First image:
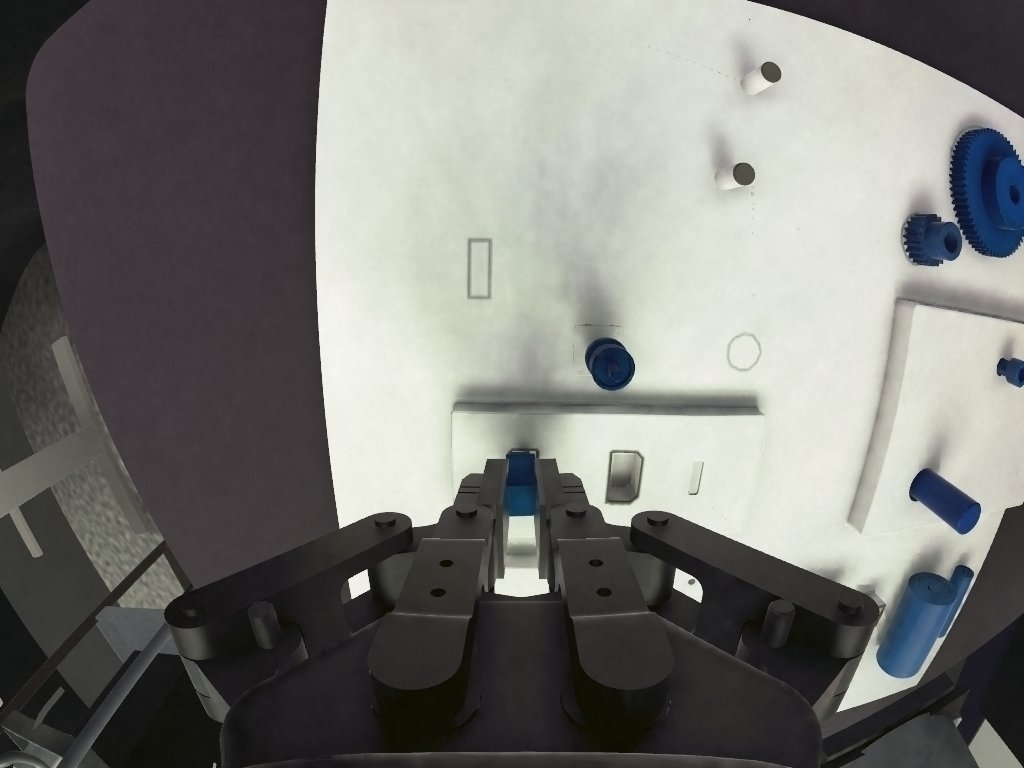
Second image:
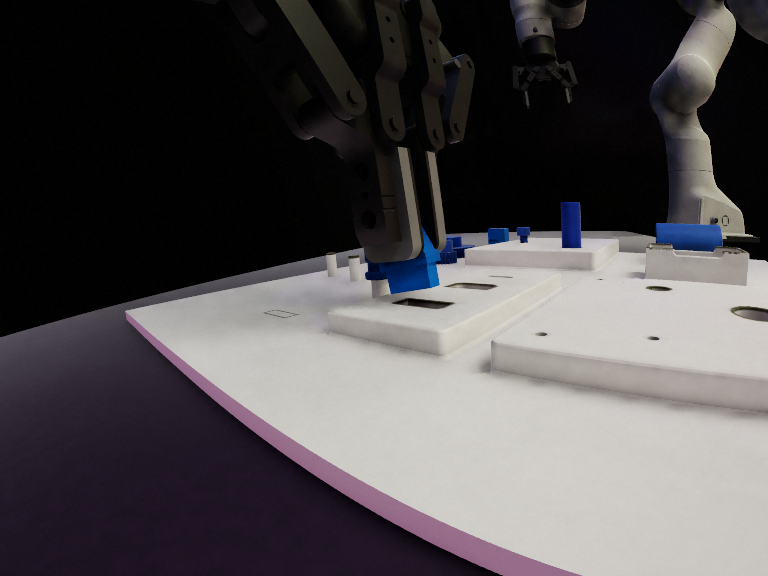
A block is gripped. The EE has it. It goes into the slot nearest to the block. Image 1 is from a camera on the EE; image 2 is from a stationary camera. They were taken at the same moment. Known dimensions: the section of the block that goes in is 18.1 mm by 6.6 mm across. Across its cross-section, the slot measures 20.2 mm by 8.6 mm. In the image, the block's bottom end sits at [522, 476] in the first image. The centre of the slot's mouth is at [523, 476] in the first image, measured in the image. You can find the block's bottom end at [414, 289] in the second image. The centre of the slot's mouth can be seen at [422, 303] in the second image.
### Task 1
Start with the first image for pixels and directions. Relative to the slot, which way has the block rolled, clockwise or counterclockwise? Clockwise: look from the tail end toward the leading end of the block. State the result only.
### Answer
Counterclockwise
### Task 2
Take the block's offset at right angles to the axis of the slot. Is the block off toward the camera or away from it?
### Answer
toward
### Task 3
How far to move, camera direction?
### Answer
2.7 mm away from the camera.
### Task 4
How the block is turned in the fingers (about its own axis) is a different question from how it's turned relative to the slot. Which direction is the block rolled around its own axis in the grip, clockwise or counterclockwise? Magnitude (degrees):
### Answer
4° counterclockwise
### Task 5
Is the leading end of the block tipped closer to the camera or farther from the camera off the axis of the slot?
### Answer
Farther
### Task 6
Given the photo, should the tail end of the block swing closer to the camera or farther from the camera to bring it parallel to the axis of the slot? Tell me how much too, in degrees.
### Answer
10° farther
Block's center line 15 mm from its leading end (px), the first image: [522, 489]
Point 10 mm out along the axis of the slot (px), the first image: [523, 490]
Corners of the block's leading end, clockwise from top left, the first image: [510, 451], [529, 450], [533, 499], [515, 501]
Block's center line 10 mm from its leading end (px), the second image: [409, 263]
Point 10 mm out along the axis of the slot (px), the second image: [420, 276]
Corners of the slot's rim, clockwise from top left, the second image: [393, 303], [407, 298], [452, 303], [438, 308]
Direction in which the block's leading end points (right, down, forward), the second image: [0.20, 0.98, 0.05]
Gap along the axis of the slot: 4.8 mm
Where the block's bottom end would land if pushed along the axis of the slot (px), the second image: [415, 302]
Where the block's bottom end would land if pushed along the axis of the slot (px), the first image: [522, 470]
